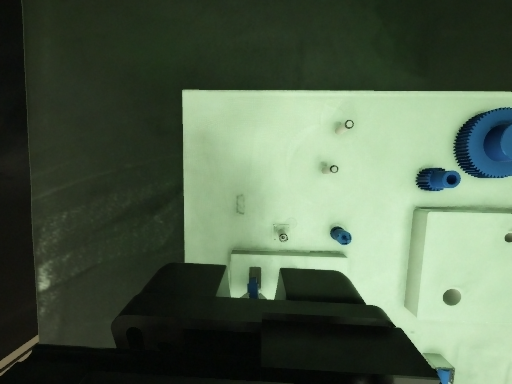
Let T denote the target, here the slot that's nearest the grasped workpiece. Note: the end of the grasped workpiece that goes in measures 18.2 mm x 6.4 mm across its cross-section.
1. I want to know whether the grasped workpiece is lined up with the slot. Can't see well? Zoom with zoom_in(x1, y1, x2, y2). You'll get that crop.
zoom_in(200, 240, 300, 340)
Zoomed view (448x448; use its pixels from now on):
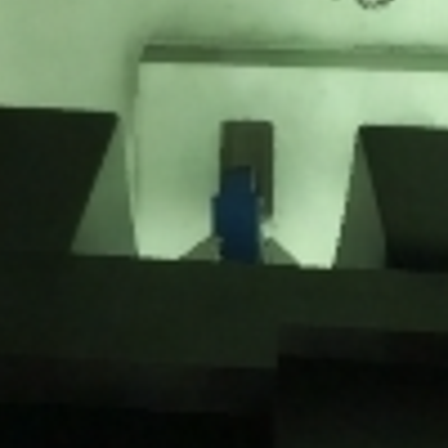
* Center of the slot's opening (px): [246, 171]
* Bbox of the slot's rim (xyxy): [229, 129, 263, 213]
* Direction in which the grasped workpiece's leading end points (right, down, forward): [0.02, -0.09, 1.00]
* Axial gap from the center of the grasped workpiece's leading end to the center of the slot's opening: 0.0039 m
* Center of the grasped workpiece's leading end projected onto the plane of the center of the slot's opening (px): [243, 194]
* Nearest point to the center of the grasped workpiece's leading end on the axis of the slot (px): [245, 182]
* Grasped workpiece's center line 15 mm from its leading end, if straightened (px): [240, 257]
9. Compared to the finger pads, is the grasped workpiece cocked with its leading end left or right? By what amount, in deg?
Left, 0.2°
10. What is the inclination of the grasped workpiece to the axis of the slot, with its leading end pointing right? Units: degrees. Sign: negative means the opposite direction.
-0.5
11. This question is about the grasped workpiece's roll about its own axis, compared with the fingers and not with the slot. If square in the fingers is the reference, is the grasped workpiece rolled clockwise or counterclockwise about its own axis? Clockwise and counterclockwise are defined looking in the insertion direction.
Counterclockwise
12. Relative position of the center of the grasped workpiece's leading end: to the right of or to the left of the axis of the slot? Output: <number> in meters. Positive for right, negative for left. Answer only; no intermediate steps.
-0.0004
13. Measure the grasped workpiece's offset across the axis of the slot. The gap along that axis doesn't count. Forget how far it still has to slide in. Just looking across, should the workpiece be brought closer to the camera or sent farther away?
closer
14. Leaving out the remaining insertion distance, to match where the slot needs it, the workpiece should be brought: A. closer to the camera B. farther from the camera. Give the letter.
A
